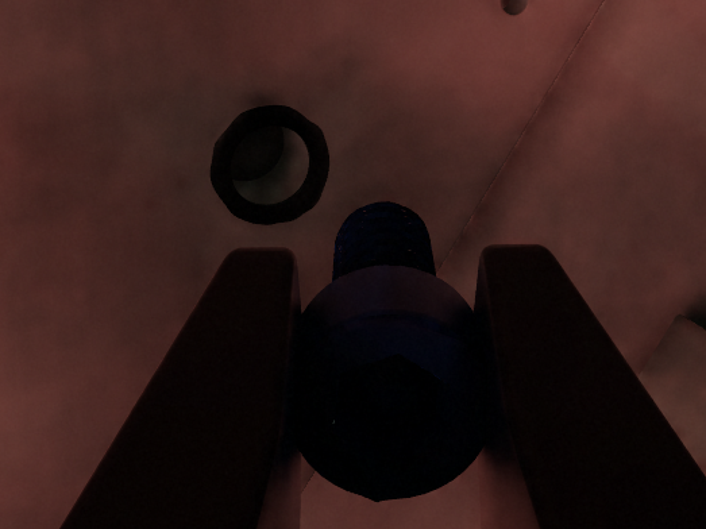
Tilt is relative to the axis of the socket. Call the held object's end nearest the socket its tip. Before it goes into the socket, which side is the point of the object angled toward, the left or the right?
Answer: It's angled toward the right.
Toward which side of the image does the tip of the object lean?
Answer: Right
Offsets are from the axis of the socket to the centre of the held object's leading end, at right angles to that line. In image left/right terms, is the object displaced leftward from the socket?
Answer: No
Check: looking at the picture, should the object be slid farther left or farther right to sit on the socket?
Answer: Farther left
